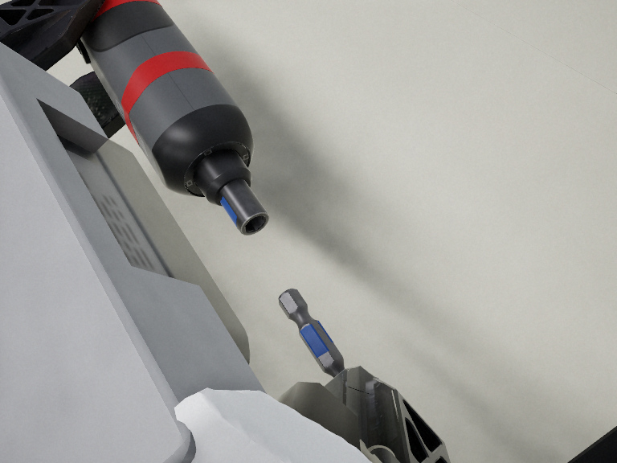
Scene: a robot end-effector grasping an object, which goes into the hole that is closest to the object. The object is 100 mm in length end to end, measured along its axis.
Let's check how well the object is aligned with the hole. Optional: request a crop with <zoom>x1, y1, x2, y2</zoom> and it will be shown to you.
<zoom>180, 170, 390, 380</zoom>
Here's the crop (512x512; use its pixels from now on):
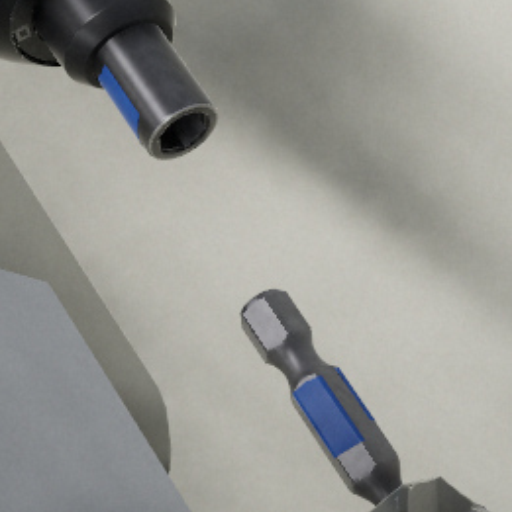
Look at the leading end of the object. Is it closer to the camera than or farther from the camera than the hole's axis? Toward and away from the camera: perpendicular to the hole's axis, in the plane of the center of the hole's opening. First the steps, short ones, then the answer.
Leading end at (259, 302), hole at (184, 133)
Gap along the axis ≈ 22.7 mm
Pushed straight in, it lands at (168, 167)
Its miss has a component of 20.0 px farther from the camera
Scale that way ≈ 3.89 px/mm
Offset = 20.0 / 3.89 = 5.1 mm
=> farther
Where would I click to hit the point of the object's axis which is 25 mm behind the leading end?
(371, 470)
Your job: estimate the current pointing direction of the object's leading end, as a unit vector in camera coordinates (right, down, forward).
[-0.53, -0.73, 0.43]
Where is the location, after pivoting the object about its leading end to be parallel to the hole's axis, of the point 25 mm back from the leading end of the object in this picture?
(371, 469)
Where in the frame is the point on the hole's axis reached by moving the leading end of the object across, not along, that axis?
(278, 269)
